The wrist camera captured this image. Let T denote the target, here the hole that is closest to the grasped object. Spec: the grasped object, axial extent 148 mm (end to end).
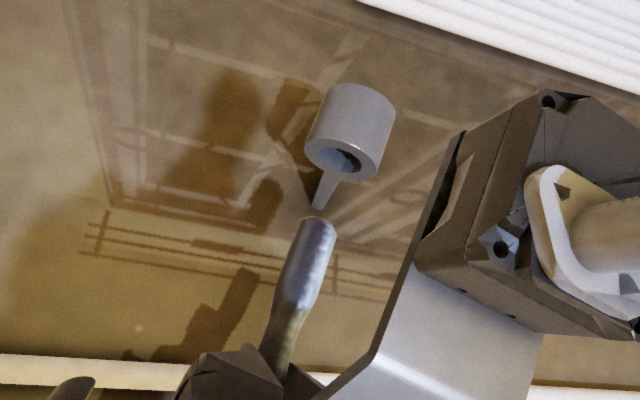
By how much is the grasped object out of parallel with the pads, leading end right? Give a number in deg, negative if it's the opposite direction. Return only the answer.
-2
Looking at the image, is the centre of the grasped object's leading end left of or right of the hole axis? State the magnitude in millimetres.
Right, 1.5 mm
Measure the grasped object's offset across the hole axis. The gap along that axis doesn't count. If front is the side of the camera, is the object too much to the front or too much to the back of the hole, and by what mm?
Too much to the front, 3.1 mm.
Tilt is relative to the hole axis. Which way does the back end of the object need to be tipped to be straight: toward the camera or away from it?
The back end needs to be tipped away from the camera.
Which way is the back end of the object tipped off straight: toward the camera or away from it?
The back end is tipped toward the camera.
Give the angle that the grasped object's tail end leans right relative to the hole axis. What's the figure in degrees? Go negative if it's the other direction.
1
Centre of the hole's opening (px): (339,160)
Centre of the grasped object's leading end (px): (319,225)
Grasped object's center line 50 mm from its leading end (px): (280,337)
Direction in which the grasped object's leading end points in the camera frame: [0.28, -0.79, 0.55]
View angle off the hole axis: 63°
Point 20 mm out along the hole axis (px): (325,199)
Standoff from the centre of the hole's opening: 33.4 mm
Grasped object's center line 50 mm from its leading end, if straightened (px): (275,341)
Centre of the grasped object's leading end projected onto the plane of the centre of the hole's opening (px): (344,158)
